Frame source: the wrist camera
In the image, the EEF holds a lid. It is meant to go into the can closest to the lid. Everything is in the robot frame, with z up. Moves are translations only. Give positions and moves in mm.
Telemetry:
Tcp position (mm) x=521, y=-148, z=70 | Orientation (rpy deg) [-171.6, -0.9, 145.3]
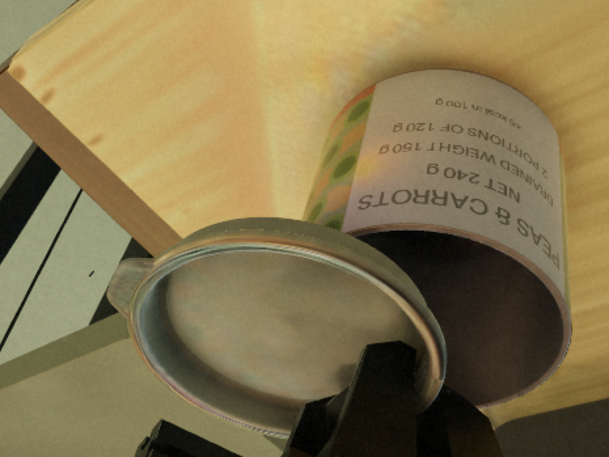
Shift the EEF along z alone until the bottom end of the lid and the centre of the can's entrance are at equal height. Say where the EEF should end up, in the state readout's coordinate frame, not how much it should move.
x=521, y=-148, z=61
